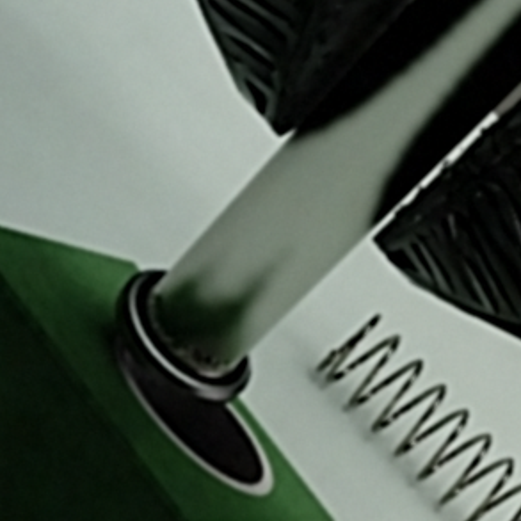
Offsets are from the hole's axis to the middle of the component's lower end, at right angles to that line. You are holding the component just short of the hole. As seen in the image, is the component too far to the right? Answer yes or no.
No

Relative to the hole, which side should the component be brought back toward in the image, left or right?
Right

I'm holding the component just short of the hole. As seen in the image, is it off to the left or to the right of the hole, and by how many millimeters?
To the left, 5.8 mm

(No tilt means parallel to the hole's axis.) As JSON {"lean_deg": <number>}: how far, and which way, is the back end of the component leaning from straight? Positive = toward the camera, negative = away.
{"lean_deg": 19.4}
